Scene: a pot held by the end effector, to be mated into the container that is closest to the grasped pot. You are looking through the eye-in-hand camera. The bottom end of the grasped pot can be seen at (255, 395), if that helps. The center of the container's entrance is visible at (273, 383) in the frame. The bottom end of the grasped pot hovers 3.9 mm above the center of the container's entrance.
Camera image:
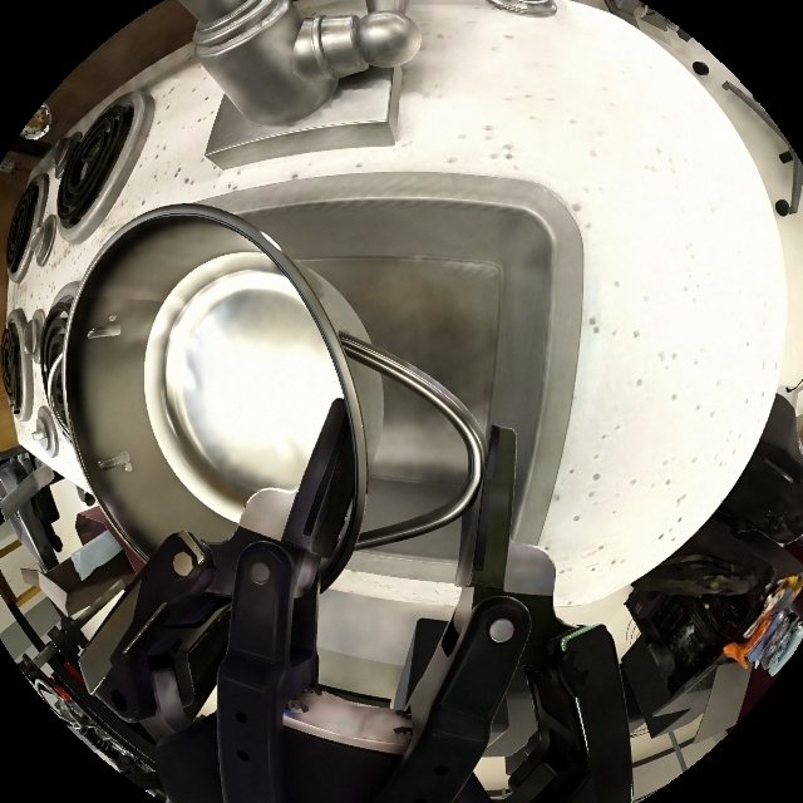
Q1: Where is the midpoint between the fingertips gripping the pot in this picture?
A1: (423, 428)

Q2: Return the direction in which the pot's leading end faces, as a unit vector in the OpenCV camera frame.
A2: [0.12, -0.23, 0.97]

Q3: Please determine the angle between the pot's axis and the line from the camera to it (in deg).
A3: 35°

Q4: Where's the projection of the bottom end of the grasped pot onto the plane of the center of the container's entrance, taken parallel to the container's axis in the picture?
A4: (259, 393)

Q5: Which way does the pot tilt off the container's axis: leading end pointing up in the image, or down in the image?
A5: up

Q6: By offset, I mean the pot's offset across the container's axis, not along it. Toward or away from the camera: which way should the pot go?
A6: Toward the camera
